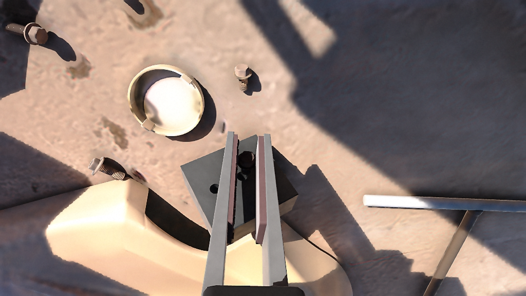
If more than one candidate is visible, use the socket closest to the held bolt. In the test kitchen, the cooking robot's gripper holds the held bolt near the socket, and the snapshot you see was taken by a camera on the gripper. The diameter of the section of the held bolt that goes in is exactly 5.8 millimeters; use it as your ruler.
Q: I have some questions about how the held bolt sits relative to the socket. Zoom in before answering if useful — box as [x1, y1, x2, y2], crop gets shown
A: [200, 110, 300, 210]
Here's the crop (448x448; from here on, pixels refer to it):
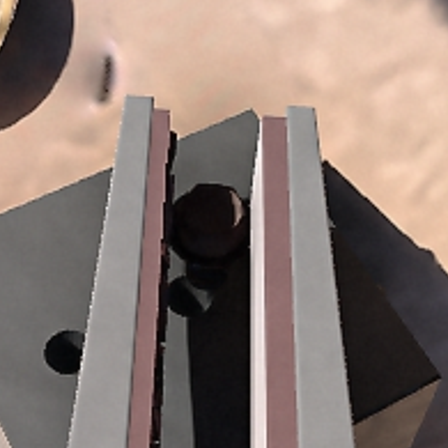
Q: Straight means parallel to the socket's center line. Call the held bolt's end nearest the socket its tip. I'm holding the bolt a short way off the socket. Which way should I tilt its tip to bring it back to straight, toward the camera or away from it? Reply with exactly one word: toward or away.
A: toward
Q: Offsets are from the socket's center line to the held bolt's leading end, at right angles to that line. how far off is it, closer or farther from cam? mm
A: farther, 2.3 mm
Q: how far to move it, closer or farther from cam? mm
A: closer, 2.3 mm
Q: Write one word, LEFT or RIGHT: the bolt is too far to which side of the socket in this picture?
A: RIGHT
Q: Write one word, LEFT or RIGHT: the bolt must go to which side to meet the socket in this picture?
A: LEFT
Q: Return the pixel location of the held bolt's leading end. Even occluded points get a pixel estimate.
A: [206, 273]
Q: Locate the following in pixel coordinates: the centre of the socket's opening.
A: [188, 295]
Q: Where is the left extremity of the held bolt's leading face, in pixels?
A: [185, 271]
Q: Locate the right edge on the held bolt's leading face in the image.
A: [227, 275]
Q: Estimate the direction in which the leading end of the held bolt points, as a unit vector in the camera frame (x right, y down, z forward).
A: [-0.09, 0.51, 0.86]
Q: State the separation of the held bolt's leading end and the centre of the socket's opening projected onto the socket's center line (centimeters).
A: 0.25 cm
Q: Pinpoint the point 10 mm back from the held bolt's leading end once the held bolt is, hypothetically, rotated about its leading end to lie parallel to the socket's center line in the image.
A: [210, 234]
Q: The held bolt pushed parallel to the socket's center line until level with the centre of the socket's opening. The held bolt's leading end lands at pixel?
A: [205, 282]
